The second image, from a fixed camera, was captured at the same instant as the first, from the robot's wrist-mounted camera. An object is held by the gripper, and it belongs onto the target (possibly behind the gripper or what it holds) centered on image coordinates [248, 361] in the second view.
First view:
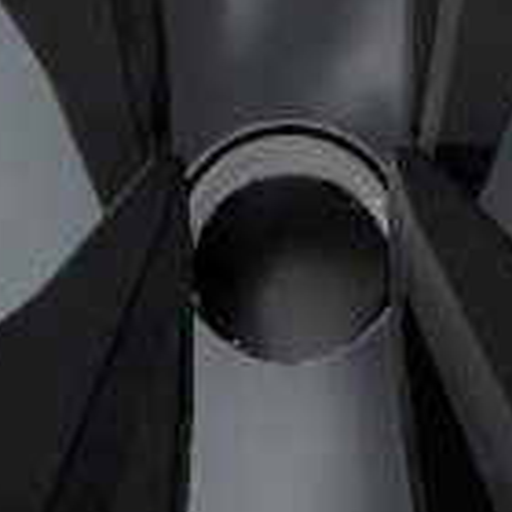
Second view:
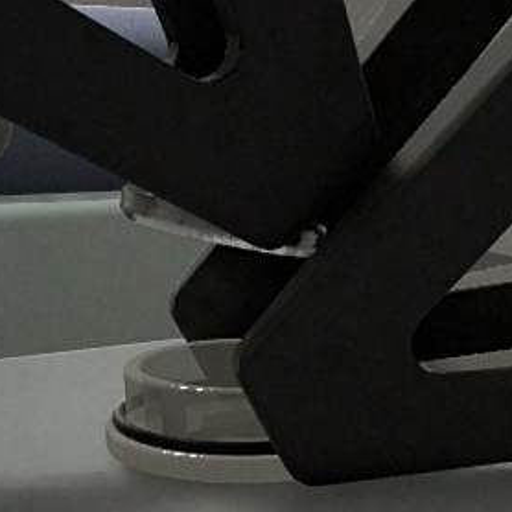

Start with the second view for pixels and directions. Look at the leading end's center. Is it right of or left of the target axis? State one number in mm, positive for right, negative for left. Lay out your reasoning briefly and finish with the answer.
Leading end at (221, 236), target at (248, 361)
Gap along the axis ≈ 12.7 mm
Pushed straight on, it lands at (226, 362)
Its miss has a component of 22.2 px left
Scale that way ≈ 9.84 px/mm
Offset = 22.2 / 9.84 = 2.3 mm
Answer: -2.3

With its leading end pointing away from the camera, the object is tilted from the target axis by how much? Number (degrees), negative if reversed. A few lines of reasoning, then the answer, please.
If it were straight, the object would be seen about 83° from end-on
It's seen about 86° from end-on
Its tail end leans 86 - 83 = 3° farther from the camera, so its leading end points closer to the camera
Answer: -3

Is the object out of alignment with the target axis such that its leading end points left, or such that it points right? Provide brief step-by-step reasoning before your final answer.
Leading end at (221, 236)
10 mm back along its center line: (238, 132)
If it were straight, that would be at (217, 129)
The difference has a component of 20.9 px right
At about 10.52 px/mm, that's 20.9 / 10.52 = 2.0 mm
Its tail end leans asin(2.0 / 10) = 12° that way, so its leading end points left
Answer: left
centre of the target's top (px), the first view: (289, 244)
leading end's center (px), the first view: (291, 271)
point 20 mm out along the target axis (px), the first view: (292, 252)
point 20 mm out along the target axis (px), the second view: (242, 158)
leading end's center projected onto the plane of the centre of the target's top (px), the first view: (289, 264)

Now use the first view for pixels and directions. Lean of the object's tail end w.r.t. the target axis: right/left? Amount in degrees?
left, 1 deg
